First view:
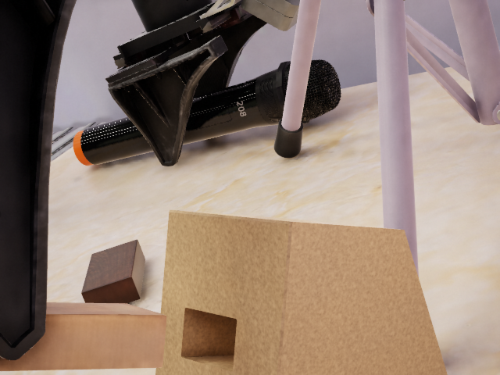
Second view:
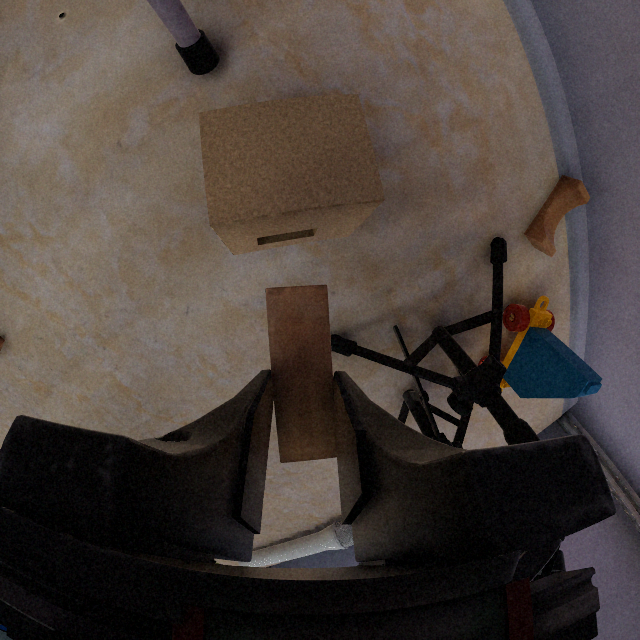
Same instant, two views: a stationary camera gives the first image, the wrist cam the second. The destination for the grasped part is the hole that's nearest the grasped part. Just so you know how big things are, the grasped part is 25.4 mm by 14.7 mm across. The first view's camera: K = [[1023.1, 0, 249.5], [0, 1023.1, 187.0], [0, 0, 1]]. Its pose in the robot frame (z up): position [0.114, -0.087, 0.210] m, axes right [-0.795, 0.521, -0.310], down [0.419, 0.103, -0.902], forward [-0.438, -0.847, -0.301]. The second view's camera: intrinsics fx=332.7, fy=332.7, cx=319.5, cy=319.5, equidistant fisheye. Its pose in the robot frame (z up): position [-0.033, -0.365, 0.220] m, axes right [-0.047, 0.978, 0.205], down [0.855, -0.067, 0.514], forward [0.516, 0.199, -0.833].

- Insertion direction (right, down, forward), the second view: [-0.18, -0.98, -0.05]
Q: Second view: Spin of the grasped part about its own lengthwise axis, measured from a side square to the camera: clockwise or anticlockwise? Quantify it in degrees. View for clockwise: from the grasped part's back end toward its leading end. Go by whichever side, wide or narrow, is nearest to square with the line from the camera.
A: Clockwise, 3.5°
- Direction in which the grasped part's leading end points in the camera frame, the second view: [-0.06, -1.00, -0.04]
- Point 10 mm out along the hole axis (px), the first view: (180, 339)
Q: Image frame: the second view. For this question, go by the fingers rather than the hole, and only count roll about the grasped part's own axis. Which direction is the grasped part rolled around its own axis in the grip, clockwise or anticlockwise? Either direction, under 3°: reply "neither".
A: Clockwise
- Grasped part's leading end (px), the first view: (145, 334)
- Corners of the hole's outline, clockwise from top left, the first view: (185, 307), (237, 319), (232, 372), (180, 357)
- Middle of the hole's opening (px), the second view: (286, 236)
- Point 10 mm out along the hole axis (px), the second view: (290, 259)
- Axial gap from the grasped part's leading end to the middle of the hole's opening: 22 mm
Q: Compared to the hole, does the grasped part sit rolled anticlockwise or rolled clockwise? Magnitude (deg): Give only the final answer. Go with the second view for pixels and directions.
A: Clockwise, 0.2°
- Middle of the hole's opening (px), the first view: (208, 338)
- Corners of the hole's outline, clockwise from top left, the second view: (256, 238), (318, 228), (314, 236), (258, 245)
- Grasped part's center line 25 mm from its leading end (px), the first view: (62, 334)
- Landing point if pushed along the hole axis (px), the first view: (208, 333)
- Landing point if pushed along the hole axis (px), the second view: (286, 236)
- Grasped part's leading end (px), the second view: (295, 287)
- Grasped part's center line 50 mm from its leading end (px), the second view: (303, 401)
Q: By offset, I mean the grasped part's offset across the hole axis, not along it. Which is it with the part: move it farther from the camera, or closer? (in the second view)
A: Move it farther from the camera, 2 mm.
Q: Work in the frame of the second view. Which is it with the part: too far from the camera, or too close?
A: Too close to the camera, 2 mm.
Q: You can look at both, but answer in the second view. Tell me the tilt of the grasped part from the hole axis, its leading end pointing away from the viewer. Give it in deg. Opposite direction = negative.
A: 0.2
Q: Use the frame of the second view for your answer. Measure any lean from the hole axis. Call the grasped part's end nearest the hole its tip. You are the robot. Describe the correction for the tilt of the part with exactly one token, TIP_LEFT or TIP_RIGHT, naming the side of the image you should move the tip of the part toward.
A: TIP_LEFT
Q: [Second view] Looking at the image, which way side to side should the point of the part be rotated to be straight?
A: Left
